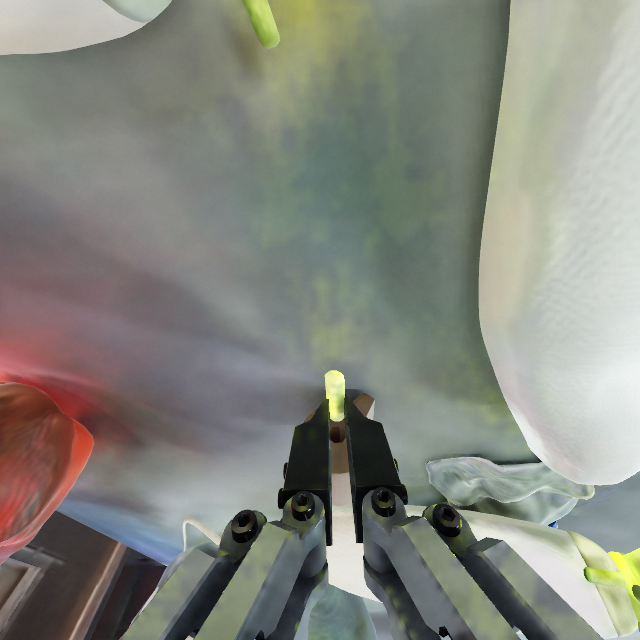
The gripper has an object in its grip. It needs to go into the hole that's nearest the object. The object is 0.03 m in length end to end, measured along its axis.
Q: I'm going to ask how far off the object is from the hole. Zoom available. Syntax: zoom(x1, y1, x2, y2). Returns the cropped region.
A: zoom(290, 370, 390, 470)
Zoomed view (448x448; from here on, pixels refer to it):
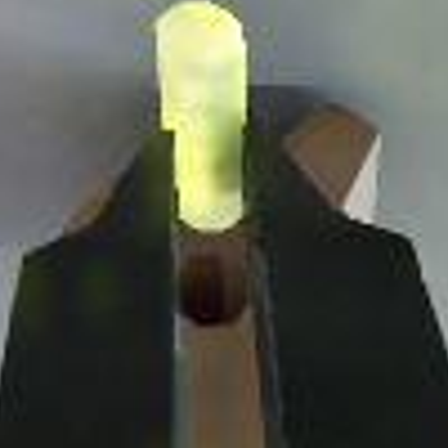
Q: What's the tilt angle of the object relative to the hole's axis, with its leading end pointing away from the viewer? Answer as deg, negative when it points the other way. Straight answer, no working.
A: -1
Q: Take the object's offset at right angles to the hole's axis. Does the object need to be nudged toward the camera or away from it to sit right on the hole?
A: Away from it
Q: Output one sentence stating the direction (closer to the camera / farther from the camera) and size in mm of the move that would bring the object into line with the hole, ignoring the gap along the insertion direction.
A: Move it 1.6 mm farther from the camera.
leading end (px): [209, 206]
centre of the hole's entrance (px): [211, 289]
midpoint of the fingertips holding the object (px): [206, 119]
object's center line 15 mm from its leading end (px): [205, 119]
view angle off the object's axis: 35°
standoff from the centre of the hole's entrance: 19.0 mm
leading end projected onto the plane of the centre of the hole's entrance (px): [214, 301]
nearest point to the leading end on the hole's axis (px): [206, 194]
